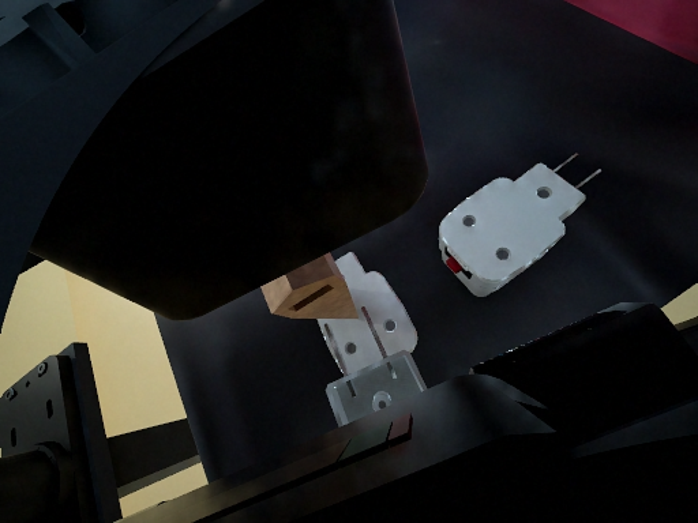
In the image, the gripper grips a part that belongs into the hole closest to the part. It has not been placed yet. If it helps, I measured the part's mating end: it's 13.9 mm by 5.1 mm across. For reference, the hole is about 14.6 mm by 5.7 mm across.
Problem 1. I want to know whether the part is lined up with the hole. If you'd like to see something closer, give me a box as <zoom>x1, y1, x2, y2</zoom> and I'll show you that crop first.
<zoom>230, 240, 430, 440</zoom>
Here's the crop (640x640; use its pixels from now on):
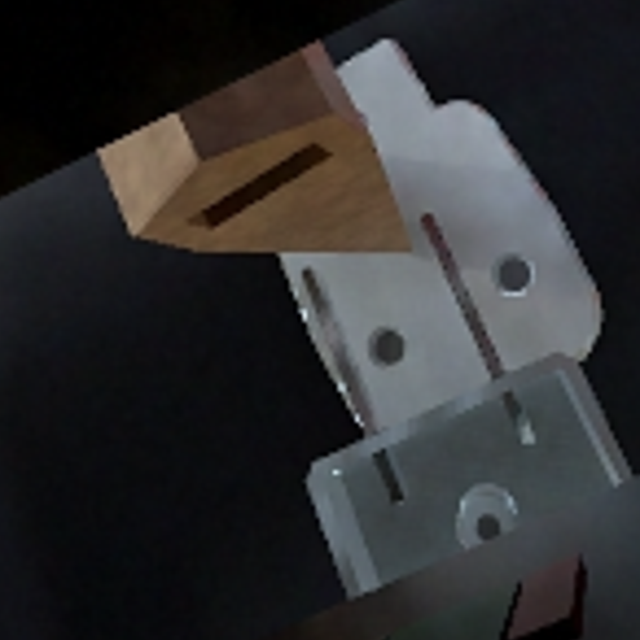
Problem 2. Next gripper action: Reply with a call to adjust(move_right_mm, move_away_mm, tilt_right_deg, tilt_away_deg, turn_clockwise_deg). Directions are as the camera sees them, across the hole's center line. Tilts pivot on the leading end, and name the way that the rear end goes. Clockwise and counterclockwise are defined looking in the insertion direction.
adjust(-6.9, -5.2, 4, -4, -10)
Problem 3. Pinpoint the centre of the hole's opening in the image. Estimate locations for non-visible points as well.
(260, 187)
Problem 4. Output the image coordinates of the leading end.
(368, 244)
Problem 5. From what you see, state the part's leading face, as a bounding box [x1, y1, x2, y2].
[298, 210, 434, 276]
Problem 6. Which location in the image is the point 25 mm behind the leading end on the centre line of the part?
(477, 499)
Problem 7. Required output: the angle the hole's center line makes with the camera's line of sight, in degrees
70°
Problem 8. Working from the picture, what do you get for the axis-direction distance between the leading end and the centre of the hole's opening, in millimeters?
8.5 mm
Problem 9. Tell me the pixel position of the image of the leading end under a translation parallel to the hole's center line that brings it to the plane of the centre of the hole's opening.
(331, 172)
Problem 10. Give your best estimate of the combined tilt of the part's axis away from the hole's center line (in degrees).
6°
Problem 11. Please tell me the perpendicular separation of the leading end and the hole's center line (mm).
8.6 mm
